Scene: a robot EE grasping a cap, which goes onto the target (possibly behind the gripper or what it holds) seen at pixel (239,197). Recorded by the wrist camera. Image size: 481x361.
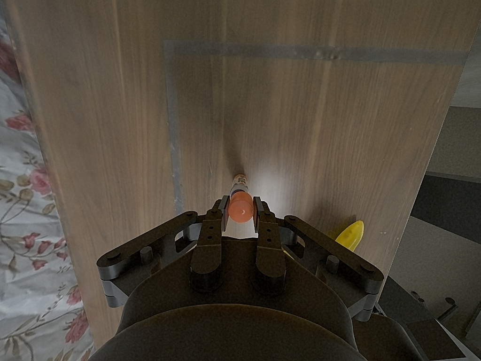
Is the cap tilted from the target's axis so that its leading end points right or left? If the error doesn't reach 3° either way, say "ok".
ok

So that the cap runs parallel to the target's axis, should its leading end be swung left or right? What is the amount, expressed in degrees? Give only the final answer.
1° left

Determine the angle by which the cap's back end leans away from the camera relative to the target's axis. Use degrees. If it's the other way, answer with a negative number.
0

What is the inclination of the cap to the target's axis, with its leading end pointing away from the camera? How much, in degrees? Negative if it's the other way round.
0
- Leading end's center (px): (241, 202)
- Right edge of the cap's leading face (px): (253, 203)
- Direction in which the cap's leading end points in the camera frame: [0.03, -0.23, 0.97]

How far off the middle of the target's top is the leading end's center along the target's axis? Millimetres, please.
Can't tell exactly at this size: about 6 to 26 mm. A closer look would help.
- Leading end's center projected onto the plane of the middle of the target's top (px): (241, 196)
